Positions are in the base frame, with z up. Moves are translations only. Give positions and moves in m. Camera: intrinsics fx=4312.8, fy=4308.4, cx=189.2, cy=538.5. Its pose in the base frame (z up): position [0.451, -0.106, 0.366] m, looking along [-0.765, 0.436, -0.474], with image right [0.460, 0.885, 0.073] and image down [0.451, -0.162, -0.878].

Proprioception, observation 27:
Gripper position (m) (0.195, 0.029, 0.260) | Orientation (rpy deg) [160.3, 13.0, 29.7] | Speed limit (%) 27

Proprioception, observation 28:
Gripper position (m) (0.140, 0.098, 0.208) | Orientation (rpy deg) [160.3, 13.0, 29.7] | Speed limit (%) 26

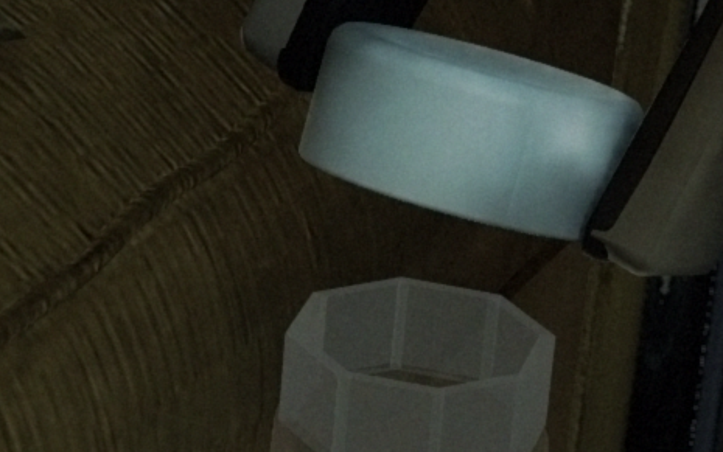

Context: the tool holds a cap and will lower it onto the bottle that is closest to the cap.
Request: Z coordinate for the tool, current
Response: 0.208 m
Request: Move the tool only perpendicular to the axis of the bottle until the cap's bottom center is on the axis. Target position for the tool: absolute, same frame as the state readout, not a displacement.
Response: (0.149, 0.090, 0.208)
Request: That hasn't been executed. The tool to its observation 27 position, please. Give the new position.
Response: (0.195, 0.029, 0.260)
